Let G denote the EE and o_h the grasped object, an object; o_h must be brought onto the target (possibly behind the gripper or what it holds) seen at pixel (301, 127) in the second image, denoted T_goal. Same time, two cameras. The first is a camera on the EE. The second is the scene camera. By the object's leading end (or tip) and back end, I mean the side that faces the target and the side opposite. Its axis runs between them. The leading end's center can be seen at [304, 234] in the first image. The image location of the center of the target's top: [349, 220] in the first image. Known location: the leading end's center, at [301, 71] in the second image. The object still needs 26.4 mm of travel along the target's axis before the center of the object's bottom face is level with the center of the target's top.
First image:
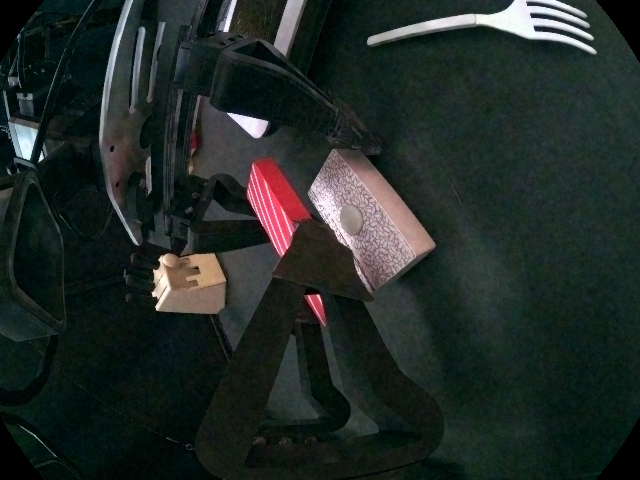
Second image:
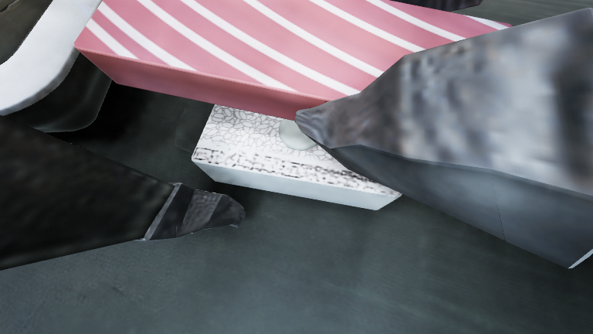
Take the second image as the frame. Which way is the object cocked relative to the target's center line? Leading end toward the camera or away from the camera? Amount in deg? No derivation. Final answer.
away, 8°
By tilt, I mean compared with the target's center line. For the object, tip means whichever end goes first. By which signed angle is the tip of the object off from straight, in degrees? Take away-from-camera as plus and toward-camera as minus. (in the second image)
+8°
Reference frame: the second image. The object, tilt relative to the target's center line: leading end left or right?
left
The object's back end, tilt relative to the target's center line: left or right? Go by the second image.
right
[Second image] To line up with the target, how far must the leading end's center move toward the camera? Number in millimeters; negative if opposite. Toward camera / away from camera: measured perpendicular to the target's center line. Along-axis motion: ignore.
-3.0
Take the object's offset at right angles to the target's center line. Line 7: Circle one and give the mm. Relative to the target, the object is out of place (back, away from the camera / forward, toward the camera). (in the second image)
Forward, toward the camera, 3.0 mm
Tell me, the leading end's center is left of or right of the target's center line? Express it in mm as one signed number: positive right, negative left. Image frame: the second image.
-0.1
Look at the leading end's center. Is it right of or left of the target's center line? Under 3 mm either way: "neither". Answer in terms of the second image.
neither
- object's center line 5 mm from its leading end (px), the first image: [294, 237]
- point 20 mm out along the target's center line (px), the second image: [301, 83]
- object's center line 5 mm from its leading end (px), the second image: [302, 53]
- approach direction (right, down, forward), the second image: [0.01, 0.40, 0.92]
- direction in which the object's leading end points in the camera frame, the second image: [-0.03, 0.27, 0.96]
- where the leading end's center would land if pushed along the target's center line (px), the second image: [300, 135]
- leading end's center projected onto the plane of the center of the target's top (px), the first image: [346, 224]
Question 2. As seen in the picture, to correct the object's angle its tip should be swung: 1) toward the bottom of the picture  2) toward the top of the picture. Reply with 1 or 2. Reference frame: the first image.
1
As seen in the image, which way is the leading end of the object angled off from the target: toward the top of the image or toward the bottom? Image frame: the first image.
top
